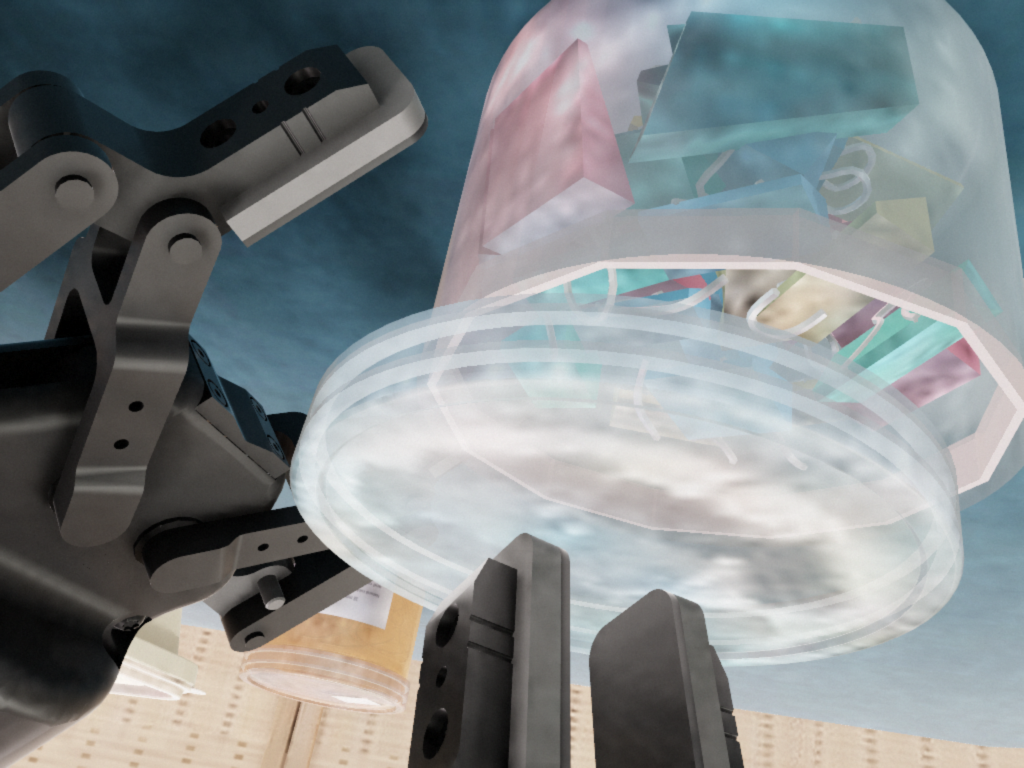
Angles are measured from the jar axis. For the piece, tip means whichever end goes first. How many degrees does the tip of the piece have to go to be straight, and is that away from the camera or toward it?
3°, toward the camera
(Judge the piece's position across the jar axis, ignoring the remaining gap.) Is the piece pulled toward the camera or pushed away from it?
pushed
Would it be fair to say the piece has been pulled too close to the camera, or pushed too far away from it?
pushed
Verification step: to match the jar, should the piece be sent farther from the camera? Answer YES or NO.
NO
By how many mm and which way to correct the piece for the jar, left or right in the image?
13.9 mm right
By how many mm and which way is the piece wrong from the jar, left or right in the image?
13.9 mm left
